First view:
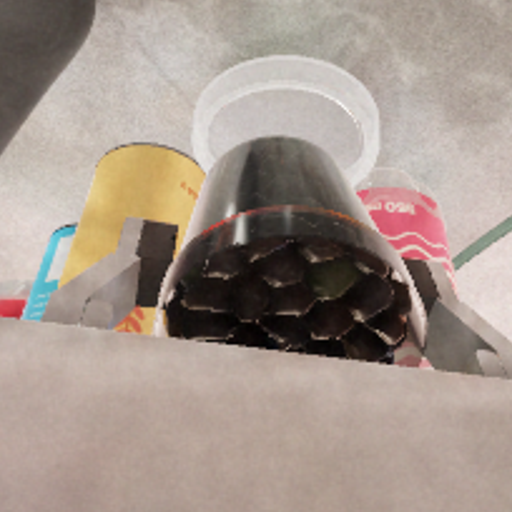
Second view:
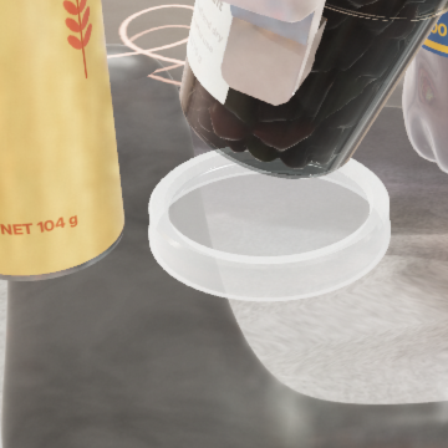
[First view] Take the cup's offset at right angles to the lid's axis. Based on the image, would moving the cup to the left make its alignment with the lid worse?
Yes
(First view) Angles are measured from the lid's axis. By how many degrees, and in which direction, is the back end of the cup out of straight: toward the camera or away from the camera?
20°, toward the camera
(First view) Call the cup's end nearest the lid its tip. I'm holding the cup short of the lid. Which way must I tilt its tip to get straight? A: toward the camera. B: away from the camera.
A
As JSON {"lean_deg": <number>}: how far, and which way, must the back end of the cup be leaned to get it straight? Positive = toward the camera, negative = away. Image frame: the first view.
{"lean_deg": -20}
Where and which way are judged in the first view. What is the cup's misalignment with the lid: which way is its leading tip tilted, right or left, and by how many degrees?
Left, 4 degrees
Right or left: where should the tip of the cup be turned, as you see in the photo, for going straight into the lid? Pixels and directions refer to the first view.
right
